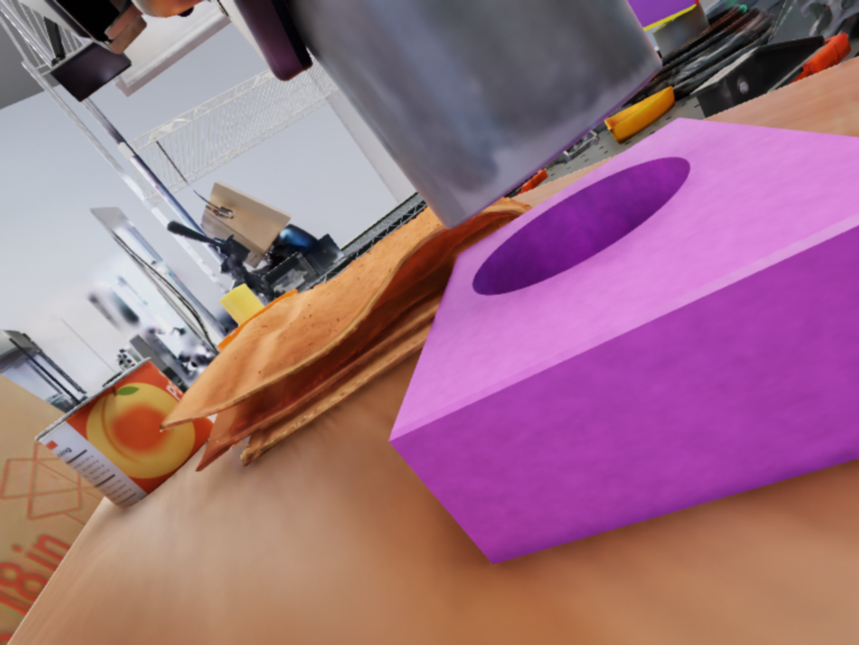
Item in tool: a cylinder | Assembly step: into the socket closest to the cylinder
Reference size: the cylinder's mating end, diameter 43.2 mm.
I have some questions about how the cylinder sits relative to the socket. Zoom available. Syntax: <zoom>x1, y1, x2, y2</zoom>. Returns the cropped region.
<zoom>369, 0, 859, 490</zoom>
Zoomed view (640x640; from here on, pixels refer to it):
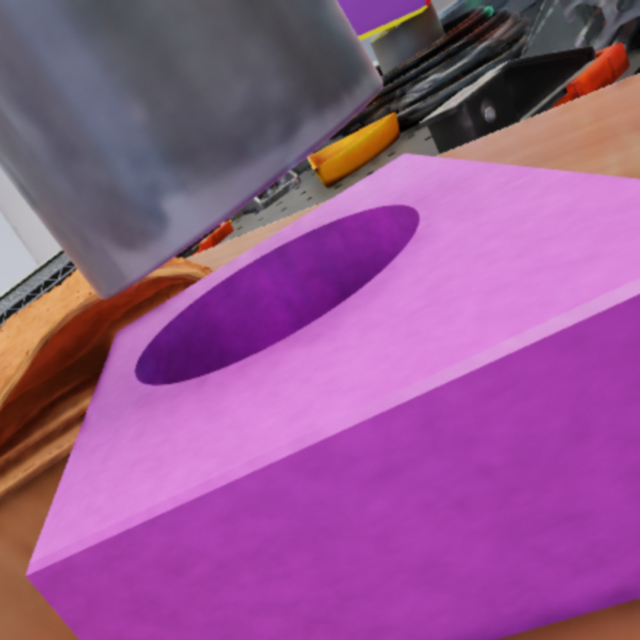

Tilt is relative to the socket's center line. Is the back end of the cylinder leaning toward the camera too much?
No

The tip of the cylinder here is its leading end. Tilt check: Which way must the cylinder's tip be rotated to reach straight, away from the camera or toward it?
The tip must be rotated 4° away from the camera.

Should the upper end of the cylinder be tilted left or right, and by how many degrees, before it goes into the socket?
Right, 4 degrees

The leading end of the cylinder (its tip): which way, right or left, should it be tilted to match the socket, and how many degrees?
Left, 4°

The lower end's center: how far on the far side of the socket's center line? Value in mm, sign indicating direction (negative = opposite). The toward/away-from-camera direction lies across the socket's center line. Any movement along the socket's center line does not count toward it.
-3.3

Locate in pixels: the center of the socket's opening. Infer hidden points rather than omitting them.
(259, 294)

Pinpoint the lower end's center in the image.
(227, 203)

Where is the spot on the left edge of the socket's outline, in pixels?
(135, 368)

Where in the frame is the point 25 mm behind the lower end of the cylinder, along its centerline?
(117, 40)

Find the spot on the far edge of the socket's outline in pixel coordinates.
(245, 266)

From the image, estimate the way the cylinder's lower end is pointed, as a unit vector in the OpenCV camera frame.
[0.61, 0.77, 0.19]

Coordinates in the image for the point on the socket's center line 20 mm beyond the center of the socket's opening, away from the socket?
(190, 175)

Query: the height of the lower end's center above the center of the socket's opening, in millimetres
14.3 mm

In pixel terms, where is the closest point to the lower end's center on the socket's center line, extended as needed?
(211, 211)

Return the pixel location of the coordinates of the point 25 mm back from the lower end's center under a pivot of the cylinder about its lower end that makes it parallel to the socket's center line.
(127, 27)

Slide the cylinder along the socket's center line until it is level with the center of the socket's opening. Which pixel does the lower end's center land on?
(277, 291)

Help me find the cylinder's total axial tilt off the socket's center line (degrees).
5 degrees
